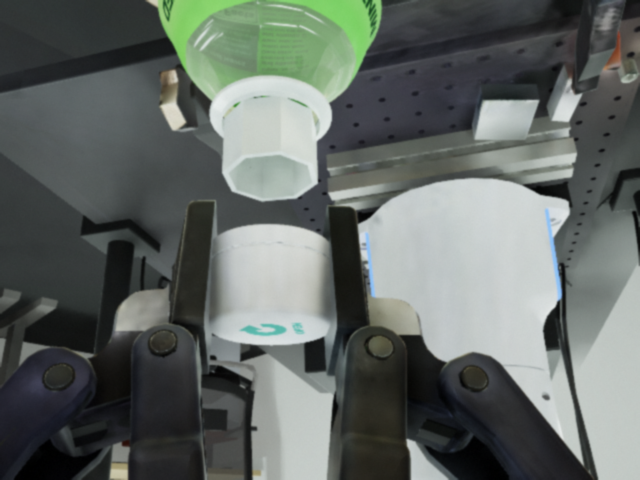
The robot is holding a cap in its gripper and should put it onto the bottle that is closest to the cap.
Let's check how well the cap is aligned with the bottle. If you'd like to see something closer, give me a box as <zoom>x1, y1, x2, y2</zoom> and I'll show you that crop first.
<zoom>80, 90, 400, 410</zoom>
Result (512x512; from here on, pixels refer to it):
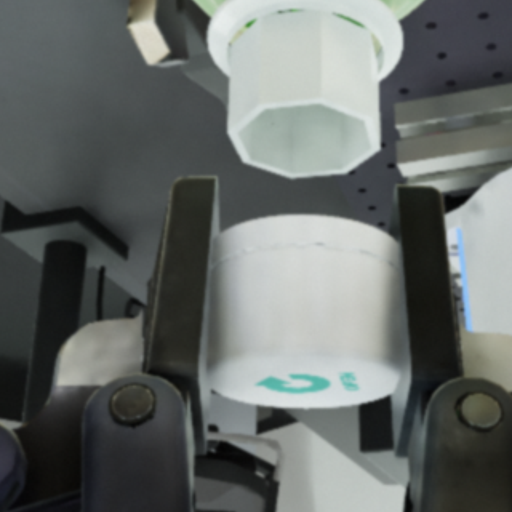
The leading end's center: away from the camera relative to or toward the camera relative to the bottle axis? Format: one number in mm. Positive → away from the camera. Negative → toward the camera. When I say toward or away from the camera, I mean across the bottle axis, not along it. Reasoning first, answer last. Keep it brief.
Leading end at (306, 254), bottle at (305, 140)
Gap along the axis ≈ 18.8 mm
Pushed straight on, it lands at (306, 148)
Its miss has a component of 7.8 px away from the camera
Scale that way ≈ 3.22 px/mm
Offset = 7.8 / 3.22 = 2.4 mm
Final answer: 2.4
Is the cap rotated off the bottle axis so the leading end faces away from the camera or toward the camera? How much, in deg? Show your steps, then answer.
If it were straight, the cap would be seen about 65° from end-on
It's seen about 66° from end-on
Its tail end leans 66 - 65 = 1° away from the camera, so its leading end points toward the camera
Final answer: 1° toward
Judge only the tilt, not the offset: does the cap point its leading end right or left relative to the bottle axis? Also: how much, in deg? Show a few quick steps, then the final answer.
Leading end at (306, 254)
20 mm back along its center line: (304, 380)
If it were straight, that would be at (306, 379)
The difference has a component of 1.7 px left
At about 6.92 px/mm, that's 1.7 / 6.92 = 0.2 mm
Its tail end leans asin(0.2 / 20) = 1° that way, so its leading end points right
Final answer: 1° right
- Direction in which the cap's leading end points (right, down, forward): [-0.02, -0.91, 0.41]
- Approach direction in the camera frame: [-0.03, -0.90, 0.43]
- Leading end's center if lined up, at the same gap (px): (305, 247)
